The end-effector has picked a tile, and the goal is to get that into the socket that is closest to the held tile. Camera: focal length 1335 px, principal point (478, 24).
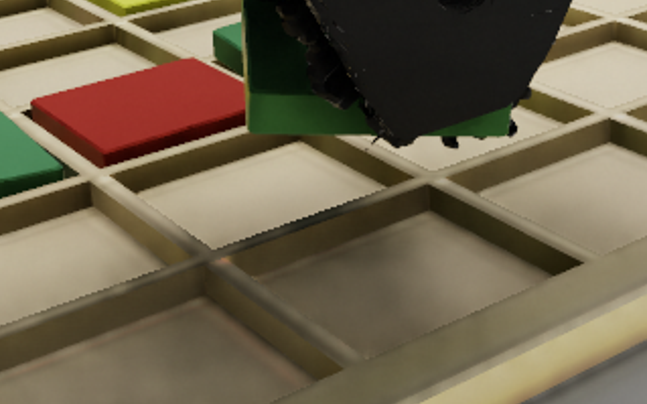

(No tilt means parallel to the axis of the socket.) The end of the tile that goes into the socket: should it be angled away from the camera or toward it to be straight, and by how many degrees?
Toward the camera, 6°
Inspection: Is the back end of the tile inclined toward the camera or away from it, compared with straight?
The back end is inclined 6° toward the camera.
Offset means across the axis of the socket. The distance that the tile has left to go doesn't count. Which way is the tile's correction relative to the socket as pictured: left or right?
Right
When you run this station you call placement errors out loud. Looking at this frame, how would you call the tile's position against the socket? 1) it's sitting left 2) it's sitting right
1
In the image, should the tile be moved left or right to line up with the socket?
Right
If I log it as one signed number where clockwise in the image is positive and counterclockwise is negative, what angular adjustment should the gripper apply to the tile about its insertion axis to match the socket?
-28°
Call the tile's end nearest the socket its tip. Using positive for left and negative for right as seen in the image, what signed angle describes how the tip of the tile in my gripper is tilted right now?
8°
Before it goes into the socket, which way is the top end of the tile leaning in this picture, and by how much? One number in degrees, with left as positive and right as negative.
-8°
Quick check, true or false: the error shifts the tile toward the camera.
False
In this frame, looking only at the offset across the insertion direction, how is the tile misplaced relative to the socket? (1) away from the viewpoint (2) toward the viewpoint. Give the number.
1
